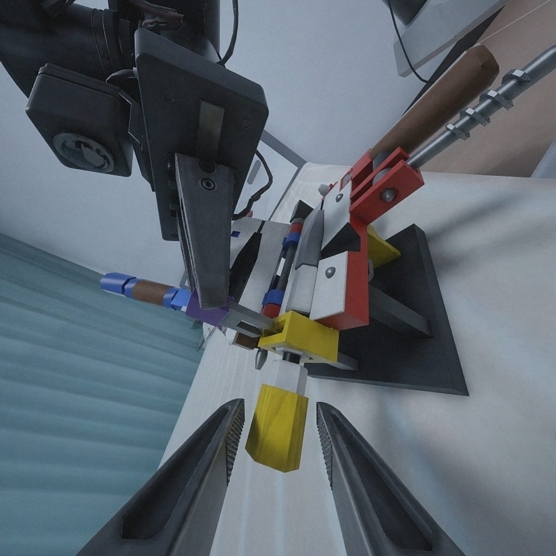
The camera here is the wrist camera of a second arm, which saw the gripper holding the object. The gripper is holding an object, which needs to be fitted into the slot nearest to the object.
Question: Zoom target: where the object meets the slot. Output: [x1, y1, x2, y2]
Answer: [170, 220, 330, 380]
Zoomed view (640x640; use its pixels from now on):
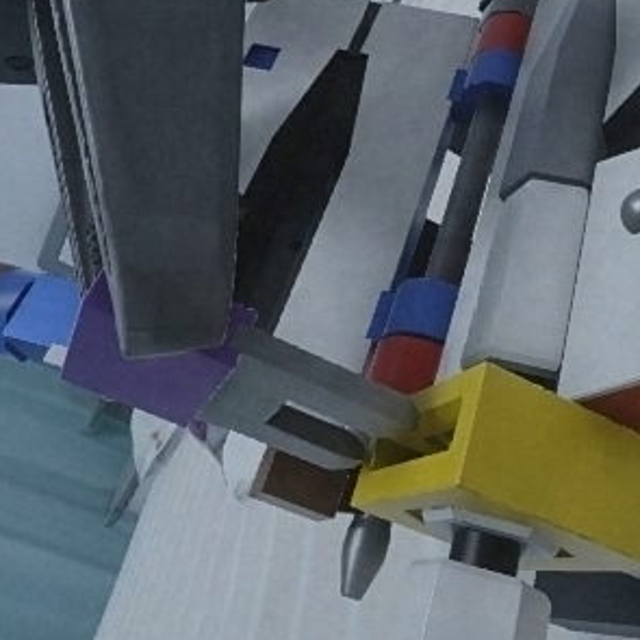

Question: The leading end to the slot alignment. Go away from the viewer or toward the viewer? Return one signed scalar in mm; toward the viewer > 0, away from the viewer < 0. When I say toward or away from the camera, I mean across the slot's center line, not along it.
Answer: +6.6

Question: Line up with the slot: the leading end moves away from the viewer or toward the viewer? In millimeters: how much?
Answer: Toward, 6.6 mm

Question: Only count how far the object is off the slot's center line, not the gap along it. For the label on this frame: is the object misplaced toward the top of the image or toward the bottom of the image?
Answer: Bottom

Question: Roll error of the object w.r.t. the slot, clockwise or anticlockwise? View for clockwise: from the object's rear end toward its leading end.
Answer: Anticlockwise

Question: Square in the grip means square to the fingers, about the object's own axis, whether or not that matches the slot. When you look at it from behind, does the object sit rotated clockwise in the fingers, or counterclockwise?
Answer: counterclockwise
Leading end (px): [385, 443]
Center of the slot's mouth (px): [411, 437]
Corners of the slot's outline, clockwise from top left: [381, 429], [462, 397], [450, 448], [368, 471]
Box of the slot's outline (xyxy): [368, 397, 462, 471]
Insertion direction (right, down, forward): [0.85, 0.44, 0.27]
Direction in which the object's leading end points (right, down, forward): [0.85, 0.45, 0.27]
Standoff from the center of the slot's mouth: 0.8 mm
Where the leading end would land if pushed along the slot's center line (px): [389, 445]
